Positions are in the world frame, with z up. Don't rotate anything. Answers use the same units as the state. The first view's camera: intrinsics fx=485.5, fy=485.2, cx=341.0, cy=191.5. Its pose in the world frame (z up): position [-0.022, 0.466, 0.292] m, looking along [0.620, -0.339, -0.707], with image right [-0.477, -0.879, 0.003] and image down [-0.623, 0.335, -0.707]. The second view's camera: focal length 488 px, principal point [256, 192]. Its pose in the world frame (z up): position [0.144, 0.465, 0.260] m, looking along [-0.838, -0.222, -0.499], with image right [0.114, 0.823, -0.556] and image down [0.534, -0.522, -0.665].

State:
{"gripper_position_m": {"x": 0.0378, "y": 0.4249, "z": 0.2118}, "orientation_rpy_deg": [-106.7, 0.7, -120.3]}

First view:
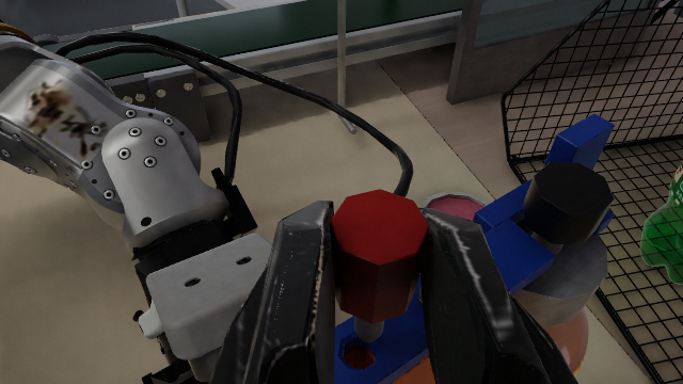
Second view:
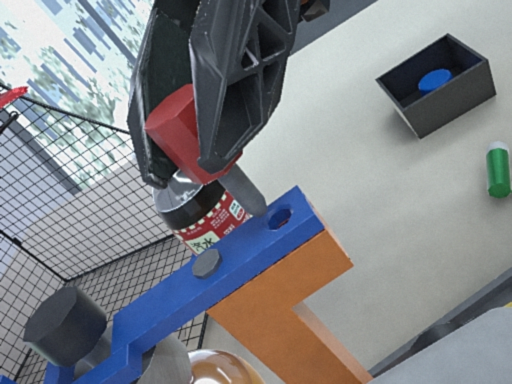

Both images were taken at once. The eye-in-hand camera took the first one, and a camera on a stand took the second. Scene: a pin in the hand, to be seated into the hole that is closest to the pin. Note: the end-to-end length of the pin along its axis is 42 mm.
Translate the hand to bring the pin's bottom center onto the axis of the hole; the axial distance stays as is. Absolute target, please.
{"x": 0.0371, "y": 0.4275, "z": 0.2118}
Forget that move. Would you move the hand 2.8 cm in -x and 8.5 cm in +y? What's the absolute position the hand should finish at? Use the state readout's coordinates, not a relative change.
{"x": 0.0098, "y": 0.5099, "z": 0.2118}
